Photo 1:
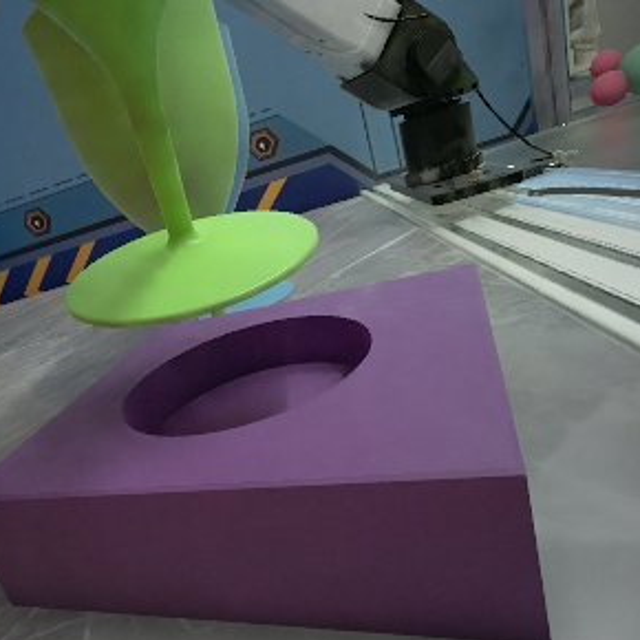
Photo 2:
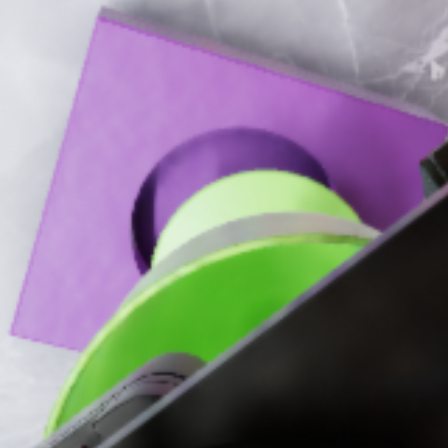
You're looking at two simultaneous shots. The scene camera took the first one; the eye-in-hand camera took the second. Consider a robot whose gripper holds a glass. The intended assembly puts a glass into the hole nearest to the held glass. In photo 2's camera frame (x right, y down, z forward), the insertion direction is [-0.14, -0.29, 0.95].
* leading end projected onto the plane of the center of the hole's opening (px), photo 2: (254, 250)
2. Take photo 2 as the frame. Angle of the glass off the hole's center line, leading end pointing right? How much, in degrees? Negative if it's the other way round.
1
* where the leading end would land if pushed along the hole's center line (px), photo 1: (224, 362)
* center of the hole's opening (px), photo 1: (243, 365)
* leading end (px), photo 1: (190, 263)
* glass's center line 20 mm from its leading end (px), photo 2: (267, 296)
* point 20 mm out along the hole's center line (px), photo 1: (222, 303)
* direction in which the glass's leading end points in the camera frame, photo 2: [-0.06, -0.11, 0.99]
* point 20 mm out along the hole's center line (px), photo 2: (243, 250)
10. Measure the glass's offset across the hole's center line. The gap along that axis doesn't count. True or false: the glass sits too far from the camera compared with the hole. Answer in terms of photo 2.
True
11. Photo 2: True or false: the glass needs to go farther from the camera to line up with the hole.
False
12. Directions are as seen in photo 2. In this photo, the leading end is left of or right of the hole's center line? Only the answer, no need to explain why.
right
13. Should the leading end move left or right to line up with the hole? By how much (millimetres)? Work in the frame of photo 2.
4 mm left
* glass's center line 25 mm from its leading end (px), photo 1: (165, 178)
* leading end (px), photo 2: (265, 283)
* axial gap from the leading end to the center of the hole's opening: 32 mm
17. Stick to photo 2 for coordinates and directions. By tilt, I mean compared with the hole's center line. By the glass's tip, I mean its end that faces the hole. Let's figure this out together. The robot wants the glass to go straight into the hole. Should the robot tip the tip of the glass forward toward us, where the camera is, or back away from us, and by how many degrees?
Forward toward us, 11 degrees.
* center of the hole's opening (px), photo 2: (238, 231)
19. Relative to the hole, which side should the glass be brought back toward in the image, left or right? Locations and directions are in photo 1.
Right
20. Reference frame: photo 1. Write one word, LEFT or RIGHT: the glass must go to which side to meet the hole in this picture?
RIGHT
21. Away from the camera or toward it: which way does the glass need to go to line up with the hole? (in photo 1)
toward
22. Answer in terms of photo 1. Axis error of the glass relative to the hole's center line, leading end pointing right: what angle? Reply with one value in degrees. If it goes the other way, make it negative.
-2
